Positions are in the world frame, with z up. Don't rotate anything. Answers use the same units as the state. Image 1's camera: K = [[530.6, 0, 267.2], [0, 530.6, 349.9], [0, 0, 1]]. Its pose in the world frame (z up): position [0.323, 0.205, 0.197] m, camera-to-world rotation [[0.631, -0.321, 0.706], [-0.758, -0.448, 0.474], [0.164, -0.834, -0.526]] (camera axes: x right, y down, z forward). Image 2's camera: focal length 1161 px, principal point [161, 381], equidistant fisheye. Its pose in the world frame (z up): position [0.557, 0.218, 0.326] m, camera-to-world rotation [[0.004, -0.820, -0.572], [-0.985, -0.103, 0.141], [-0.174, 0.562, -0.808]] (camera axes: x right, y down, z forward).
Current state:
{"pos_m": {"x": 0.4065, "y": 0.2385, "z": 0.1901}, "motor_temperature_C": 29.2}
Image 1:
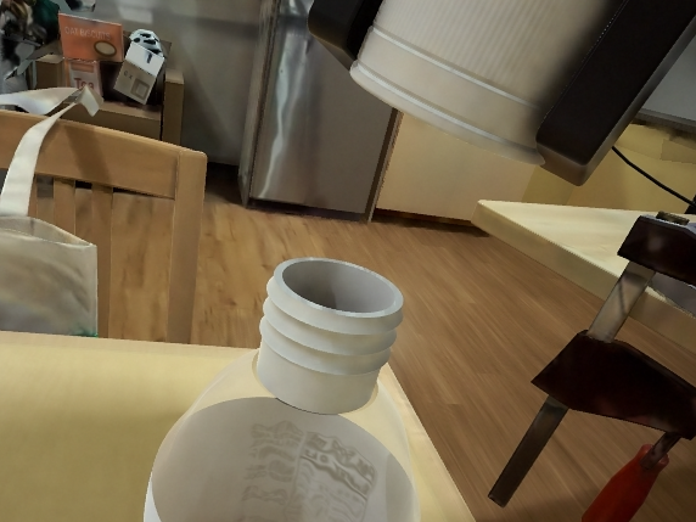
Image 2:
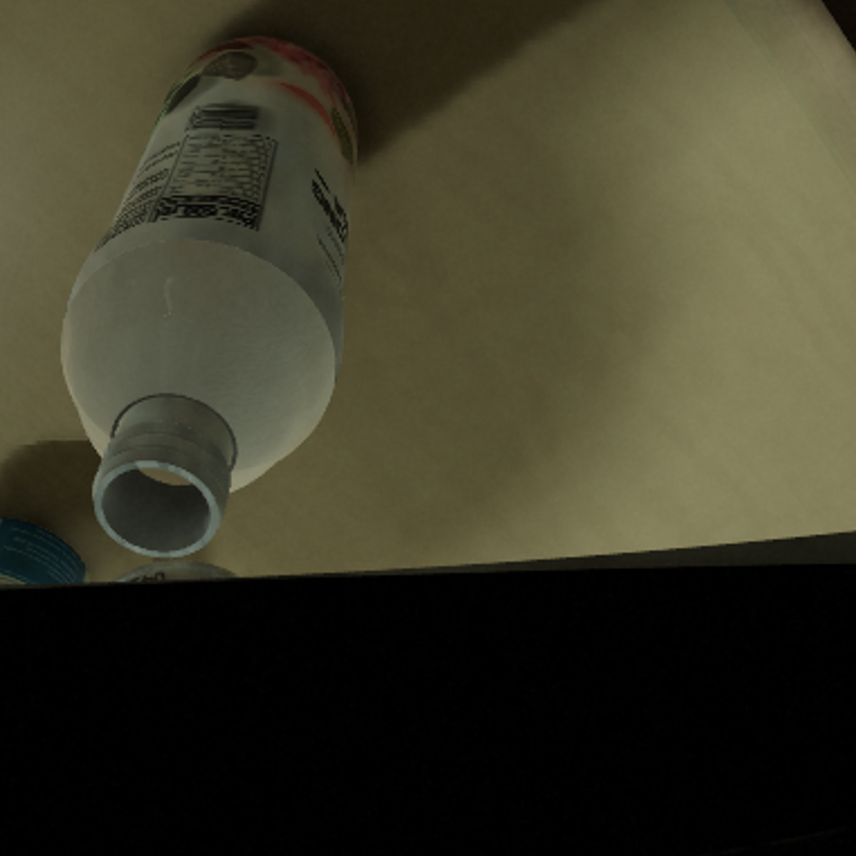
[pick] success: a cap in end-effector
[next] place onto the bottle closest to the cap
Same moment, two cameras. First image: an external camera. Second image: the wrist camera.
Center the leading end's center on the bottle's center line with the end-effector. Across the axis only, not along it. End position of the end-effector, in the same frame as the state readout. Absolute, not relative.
{"x": 0.4045, "y": 0.2480, "z": 0.1901}
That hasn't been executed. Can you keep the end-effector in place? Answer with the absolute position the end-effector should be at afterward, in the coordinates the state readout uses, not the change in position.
{"x": 0.4065, "y": 0.2385, "z": 0.1901}
